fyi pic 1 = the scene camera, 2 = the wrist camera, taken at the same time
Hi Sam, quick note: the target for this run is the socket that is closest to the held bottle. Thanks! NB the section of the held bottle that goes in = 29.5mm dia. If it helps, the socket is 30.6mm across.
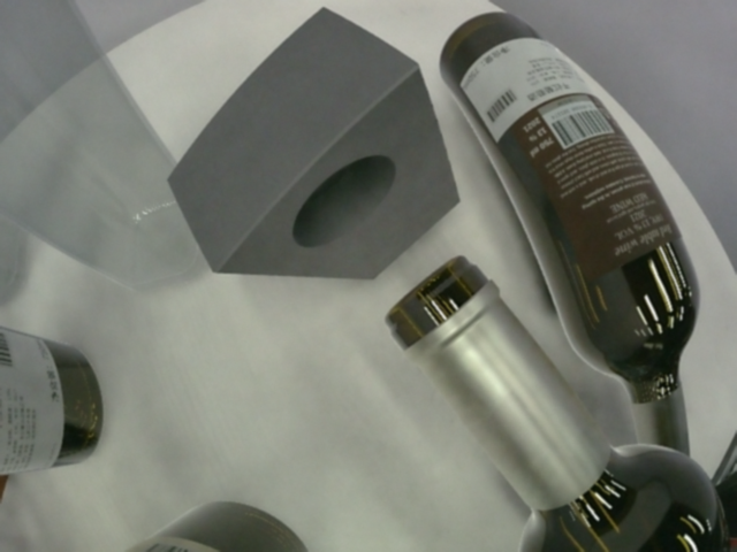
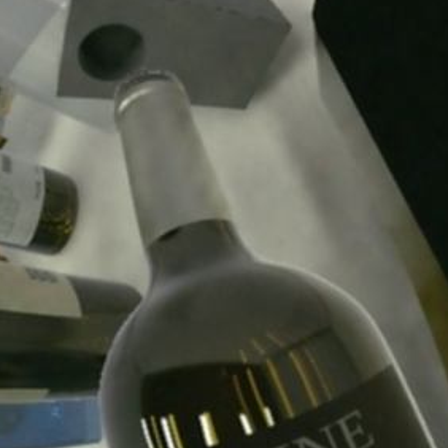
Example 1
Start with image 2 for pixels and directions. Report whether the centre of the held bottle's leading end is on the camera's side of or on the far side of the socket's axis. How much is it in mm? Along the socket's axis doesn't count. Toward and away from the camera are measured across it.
5.1 mm to the far side
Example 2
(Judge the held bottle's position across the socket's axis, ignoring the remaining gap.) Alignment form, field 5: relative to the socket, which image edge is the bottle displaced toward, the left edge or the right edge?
Right edge
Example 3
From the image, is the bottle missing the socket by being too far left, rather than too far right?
No
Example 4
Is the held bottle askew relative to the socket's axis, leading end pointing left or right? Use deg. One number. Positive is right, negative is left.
-1
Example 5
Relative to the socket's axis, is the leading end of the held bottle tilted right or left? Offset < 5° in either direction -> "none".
none
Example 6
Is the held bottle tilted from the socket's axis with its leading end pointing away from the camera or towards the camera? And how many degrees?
1° towards
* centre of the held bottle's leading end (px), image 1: (422, 286)
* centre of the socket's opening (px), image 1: (346, 204)
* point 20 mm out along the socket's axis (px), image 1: (399, 266)
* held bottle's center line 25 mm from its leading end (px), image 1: (482, 361)
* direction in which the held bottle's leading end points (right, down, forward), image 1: [-0.61, -0.76, 0.21]
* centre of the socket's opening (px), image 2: (112, 53)
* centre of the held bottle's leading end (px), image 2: (147, 93)
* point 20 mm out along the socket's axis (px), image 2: (116, 81)
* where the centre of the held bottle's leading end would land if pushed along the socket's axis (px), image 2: (138, 57)
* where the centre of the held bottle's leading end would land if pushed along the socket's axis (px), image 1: (362, 215)
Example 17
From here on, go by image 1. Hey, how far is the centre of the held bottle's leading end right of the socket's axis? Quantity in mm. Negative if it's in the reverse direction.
1.2
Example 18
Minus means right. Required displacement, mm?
1.2 mm
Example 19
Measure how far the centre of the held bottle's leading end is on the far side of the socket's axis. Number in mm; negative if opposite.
12.1
